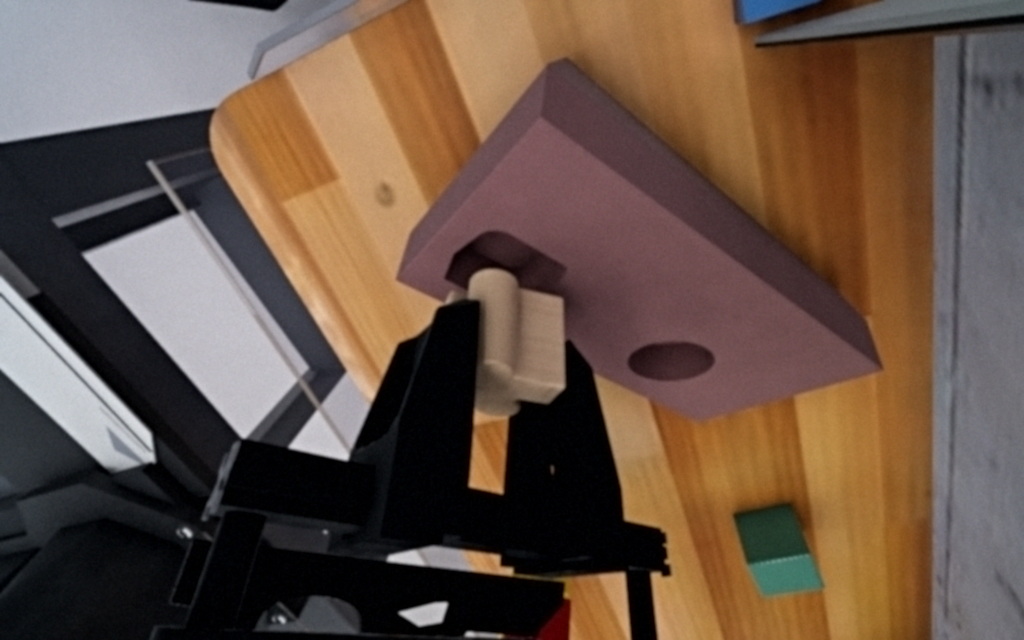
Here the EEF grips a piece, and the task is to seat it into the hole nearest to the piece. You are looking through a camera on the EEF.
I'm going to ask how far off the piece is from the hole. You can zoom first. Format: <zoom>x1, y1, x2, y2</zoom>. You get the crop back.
<zoom>370, 160, 660, 450</zoom>
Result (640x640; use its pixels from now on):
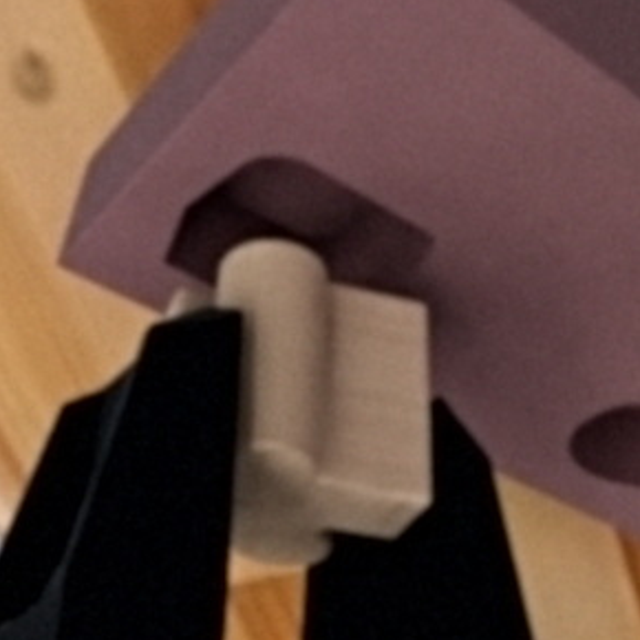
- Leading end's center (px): (286, 320)
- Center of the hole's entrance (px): (294, 250)
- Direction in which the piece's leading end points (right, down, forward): [0.04, -0.84, 0.54]
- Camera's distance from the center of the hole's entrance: 13.5 cm
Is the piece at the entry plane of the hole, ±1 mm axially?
No
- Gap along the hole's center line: 9.7 mm
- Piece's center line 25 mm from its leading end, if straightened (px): (257, 505)
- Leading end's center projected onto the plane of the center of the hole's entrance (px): (295, 258)
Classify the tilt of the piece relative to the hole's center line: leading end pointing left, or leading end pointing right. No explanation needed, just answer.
Left
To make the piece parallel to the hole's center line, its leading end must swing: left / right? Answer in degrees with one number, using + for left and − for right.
-4
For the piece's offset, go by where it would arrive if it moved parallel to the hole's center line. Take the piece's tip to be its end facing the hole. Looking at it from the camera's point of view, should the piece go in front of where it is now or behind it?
front
